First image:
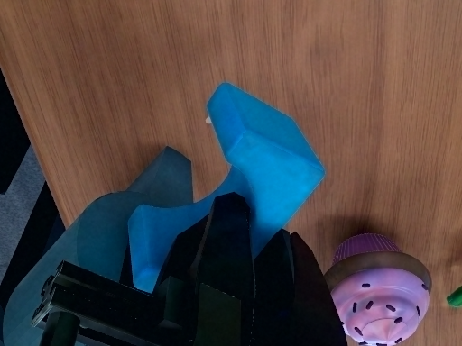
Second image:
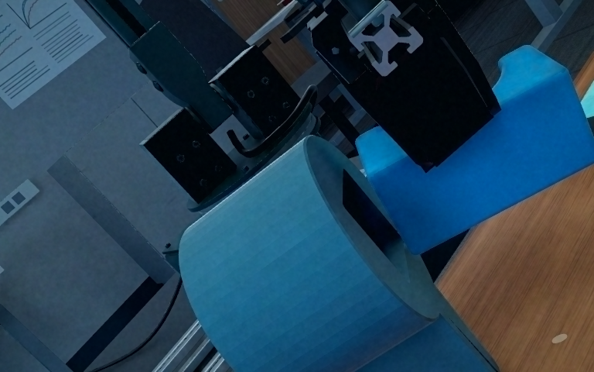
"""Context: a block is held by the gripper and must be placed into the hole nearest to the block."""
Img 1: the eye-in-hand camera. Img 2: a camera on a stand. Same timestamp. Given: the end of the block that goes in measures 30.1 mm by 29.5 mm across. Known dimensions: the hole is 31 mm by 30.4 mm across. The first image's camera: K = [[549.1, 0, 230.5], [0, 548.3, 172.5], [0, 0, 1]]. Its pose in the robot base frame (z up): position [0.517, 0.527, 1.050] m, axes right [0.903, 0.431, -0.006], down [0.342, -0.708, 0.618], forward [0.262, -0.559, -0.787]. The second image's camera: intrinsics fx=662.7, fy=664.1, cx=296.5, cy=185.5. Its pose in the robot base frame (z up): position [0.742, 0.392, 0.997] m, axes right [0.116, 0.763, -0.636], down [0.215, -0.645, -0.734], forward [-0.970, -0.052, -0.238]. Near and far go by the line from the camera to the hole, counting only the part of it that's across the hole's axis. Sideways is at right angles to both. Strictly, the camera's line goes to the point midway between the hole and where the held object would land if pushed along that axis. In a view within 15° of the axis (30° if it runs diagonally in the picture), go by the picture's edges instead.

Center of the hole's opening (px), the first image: (164, 270)
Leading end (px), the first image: (168, 267)
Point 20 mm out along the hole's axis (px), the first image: (201, 237)
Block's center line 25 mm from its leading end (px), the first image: (211, 212)
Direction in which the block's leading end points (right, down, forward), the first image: [-0.57, 0.74, 0.36]
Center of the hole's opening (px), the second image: (375, 223)
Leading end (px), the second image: (381, 196)
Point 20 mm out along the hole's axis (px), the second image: (430, 184)
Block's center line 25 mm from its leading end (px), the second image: (458, 157)
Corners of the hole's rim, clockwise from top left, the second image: (343, 167), (402, 237), (410, 285), (342, 205)
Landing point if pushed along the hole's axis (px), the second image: (365, 208)
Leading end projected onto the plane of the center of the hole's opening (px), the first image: (157, 277)
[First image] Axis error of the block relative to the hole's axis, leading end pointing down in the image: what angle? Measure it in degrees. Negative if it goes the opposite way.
9
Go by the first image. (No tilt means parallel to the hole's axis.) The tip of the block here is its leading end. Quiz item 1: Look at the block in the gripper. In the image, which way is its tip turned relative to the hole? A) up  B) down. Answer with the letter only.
B
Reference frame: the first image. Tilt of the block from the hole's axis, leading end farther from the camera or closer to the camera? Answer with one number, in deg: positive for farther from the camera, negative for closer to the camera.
-7
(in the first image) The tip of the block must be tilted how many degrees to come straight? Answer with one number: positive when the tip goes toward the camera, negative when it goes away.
-7°
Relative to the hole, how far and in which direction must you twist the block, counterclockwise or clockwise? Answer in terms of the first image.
Twist it 8° clockwise.
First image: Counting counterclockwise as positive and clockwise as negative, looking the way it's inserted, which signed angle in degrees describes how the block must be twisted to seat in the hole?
-8°
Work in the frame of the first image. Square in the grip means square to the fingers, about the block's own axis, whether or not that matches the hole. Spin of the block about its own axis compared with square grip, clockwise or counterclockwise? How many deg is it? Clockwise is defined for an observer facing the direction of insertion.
7° counterclockwise
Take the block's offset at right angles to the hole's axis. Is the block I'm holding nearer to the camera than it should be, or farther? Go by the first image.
It's nearer than it should be.
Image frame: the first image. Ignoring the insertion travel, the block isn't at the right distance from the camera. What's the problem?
It's too close to the camera.
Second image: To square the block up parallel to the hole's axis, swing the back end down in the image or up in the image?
Up
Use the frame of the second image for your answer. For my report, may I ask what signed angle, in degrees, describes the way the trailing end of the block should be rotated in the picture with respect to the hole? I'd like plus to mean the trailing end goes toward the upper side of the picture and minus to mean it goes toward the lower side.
+8°
